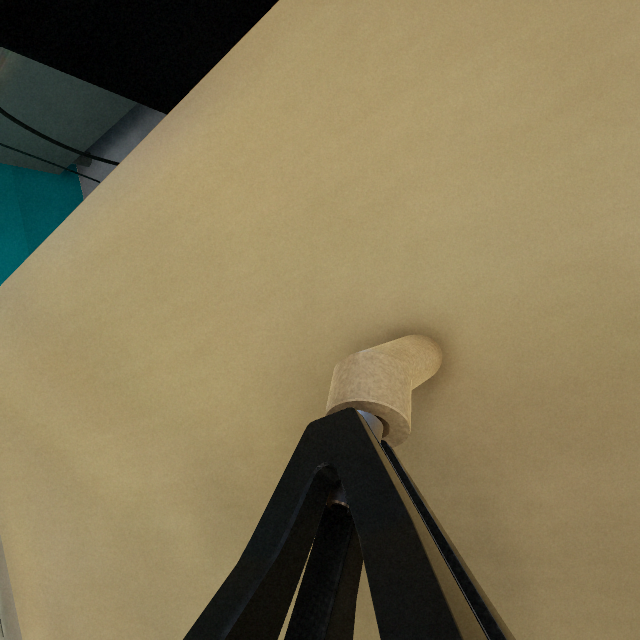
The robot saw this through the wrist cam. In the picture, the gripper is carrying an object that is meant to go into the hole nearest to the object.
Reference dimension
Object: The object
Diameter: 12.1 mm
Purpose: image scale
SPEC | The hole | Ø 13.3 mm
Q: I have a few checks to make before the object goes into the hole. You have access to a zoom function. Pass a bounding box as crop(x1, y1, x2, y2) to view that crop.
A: crop(270, 320, 490, 540)
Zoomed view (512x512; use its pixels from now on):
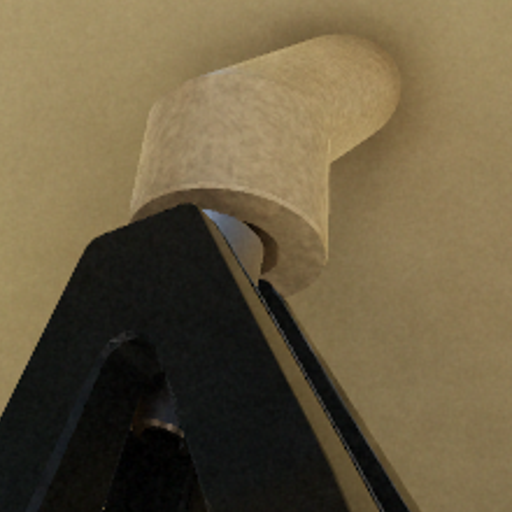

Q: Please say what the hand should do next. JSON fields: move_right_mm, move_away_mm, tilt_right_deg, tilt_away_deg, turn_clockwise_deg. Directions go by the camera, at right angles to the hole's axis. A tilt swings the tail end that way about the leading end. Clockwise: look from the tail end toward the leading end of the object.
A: {"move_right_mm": 1.6, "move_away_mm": 6.7, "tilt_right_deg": 6, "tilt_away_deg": -3, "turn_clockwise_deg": 0}
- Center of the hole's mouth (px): (224, 249)
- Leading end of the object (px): (212, 234)
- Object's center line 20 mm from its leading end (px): (169, 405)
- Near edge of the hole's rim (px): (228, 217)
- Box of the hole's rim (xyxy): [169, 216, 280, 279]
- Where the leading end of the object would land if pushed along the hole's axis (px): (214, 214)
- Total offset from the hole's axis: 6.9 mm
